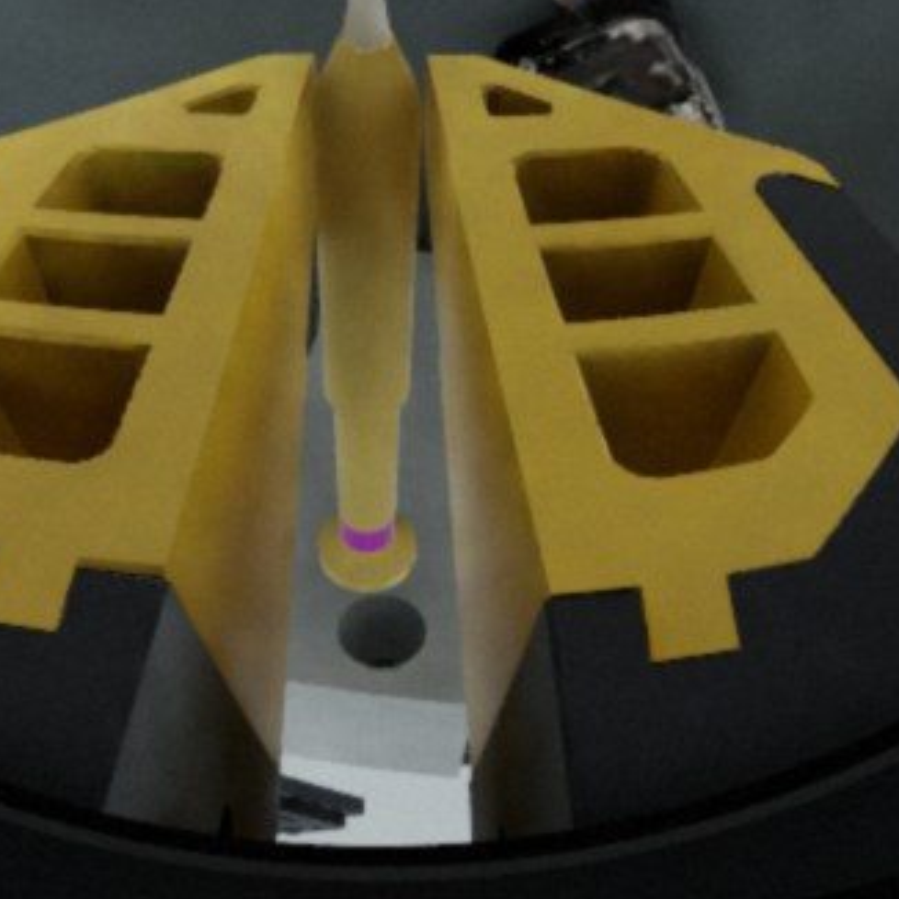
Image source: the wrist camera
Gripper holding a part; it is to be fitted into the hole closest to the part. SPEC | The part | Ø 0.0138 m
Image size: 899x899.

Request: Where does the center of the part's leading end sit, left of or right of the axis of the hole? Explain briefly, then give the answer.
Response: Leading end at (367, 554), hole at (381, 631)
Gap along the axis ≈ 33.8 mm
Pushed straight in, it lands at (370, 630)
Its miss has a component of 11.6 px left
Scale that way ≈ 6.0 px/mm
Offset = 11.6 / 6.0 = 1.9 mm
So: Left
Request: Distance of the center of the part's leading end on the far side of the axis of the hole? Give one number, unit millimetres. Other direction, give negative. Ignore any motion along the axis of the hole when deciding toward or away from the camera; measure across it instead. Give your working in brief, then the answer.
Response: Leading end at (367, 554), hole at (381, 631)
Gap along the axis ≈ 33.8 mm
Pushed straight in, it lands at (370, 630)
Its miss has a component of 0.9 px away from the camera
Scale that way ≈ 4.94 px/mm
Offset = 0.9 / 4.94 = 0.2 mm
So: 0.2
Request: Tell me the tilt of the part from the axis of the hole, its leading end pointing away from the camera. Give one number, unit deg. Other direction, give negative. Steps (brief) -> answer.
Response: Leading end at (367, 554)
50 mm back along its center line: (366, 382)
If it were straight, that would be at (361, 376)
The difference has a component of 6.1 px toward the camera
At about 6.9 px/mm, that's 6.1 / 6.9 = 0.9 mm
Its rear end leans asin(0.9 / 50) = 1° that way, so its leading end points away from the camera
So: 1
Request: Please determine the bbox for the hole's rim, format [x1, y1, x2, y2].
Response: [337, 594, 426, 668]
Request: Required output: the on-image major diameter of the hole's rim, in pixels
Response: 89
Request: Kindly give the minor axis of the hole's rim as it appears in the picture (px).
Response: 73
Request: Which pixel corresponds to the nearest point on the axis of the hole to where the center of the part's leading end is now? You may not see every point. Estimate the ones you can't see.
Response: (380, 555)
